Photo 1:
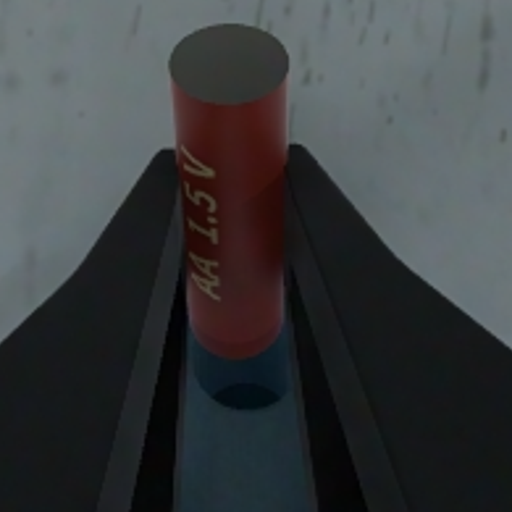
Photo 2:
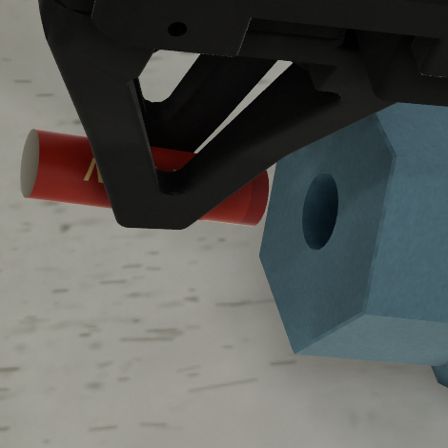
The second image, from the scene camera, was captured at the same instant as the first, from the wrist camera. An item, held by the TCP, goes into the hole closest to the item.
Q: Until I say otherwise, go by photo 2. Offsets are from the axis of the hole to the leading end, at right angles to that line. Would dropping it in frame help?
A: Yes
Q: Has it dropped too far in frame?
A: No
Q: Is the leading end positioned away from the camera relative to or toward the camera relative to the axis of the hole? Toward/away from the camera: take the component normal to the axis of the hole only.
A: toward
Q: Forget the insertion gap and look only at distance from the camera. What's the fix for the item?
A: Move it away from the camera.
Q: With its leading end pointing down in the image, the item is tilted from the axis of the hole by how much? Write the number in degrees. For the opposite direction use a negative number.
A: 0
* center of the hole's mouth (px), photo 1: (246, 355)
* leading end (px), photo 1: (236, 318)
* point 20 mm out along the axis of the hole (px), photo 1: (245, 279)
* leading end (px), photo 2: (260, 195)
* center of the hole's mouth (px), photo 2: (319, 211)
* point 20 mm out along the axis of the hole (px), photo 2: (236, 199)
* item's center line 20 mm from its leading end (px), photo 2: (171, 183)
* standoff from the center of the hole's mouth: 16 mm
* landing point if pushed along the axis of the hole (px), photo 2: (328, 205)
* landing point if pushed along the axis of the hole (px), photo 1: (237, 380)
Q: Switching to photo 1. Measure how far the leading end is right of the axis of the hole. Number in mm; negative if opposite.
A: -1
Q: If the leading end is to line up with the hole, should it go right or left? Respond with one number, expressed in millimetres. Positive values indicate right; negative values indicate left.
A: 1
